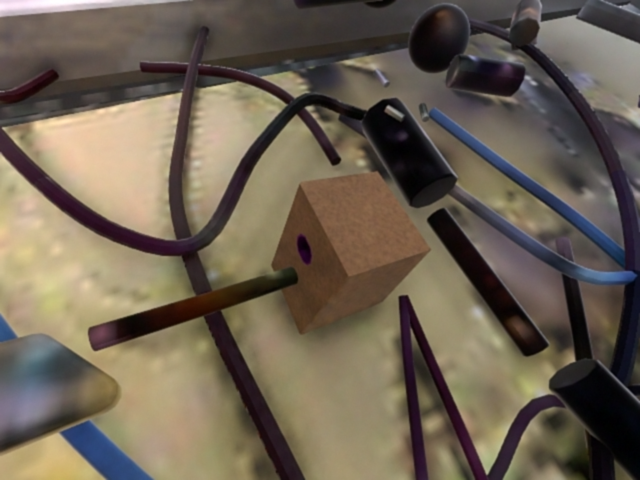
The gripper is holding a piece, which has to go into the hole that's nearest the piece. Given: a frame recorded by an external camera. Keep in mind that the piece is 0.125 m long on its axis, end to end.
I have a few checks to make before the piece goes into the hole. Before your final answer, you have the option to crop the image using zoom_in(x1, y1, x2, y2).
zoom_in(200, 180, 360, 340)
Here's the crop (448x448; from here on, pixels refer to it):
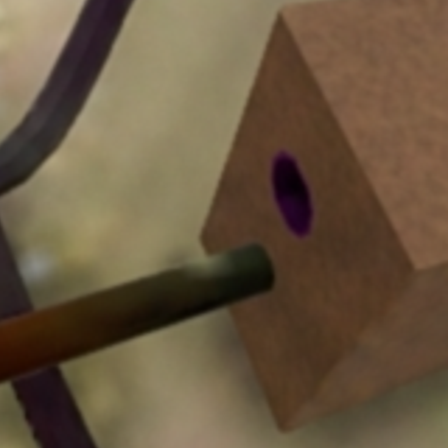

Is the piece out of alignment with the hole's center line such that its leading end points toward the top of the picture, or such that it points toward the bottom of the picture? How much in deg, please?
0°

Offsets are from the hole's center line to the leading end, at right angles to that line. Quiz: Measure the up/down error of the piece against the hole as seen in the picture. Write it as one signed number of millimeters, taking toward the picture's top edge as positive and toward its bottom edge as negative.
-6 mm

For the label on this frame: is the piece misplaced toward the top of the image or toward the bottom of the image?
Bottom

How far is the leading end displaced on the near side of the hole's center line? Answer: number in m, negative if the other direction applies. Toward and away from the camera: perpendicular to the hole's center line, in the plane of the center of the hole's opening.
0.001

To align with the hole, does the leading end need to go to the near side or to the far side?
Far side

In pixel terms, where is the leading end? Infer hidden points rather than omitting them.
(264, 266)

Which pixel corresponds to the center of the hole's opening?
(291, 194)

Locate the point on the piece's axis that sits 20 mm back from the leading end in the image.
(56, 327)

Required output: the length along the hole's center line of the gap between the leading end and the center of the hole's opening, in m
0.005 m

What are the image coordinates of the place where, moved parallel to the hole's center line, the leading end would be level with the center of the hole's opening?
(312, 252)
